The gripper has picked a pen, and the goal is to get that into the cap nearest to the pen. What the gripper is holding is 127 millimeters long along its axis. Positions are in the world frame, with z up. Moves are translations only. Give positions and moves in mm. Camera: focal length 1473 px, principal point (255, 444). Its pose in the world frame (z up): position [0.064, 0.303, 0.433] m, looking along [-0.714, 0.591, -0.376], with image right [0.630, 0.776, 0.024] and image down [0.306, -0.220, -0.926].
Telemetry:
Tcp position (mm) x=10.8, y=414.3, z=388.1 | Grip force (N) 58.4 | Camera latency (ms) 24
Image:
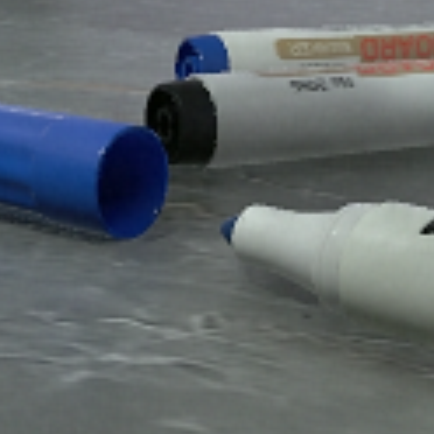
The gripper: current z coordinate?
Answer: 388.1 mm
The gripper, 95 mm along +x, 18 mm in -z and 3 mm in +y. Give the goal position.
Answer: x=105.8, y=417.3, z=370.1
